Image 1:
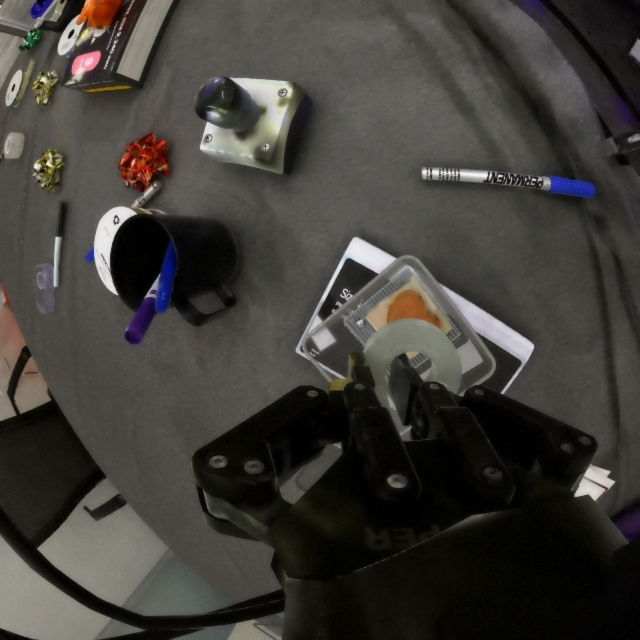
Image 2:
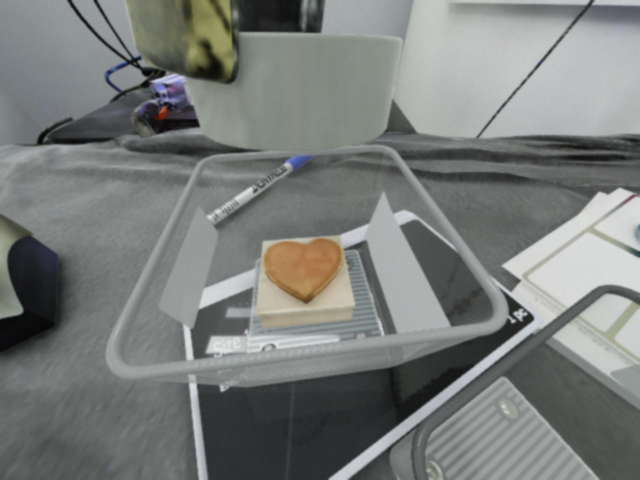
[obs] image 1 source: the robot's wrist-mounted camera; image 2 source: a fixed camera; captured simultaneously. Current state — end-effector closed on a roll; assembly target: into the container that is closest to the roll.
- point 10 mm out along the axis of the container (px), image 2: x=304, y=186
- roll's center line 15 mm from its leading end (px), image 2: x=293, y=58
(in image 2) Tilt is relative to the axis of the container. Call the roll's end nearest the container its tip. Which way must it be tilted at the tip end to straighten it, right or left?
right
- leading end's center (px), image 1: x=408, y=365
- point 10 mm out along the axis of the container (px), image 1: x=397, y=363
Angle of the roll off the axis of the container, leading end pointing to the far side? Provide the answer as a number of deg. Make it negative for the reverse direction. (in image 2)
-7
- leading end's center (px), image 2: x=296, y=121
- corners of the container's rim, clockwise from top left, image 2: x=204, y=156, x=388, y=145, x=515, y=319, x=99, y=372
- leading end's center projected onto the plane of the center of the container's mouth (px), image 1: x=408, y=348
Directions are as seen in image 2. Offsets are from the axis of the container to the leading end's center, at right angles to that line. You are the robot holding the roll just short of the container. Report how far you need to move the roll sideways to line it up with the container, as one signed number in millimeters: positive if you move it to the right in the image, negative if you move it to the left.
+1 mm
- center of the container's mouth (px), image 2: x=306, y=209
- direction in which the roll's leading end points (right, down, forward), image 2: [-0.01, 0.76, 0.65]
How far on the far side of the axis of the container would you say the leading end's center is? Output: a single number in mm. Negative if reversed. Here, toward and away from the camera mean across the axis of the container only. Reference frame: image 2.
9
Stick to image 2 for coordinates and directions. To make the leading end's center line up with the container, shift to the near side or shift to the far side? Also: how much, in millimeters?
near side, 9 mm
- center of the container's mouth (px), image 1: x=398, y=357
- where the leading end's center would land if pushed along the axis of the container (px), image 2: x=302, y=195
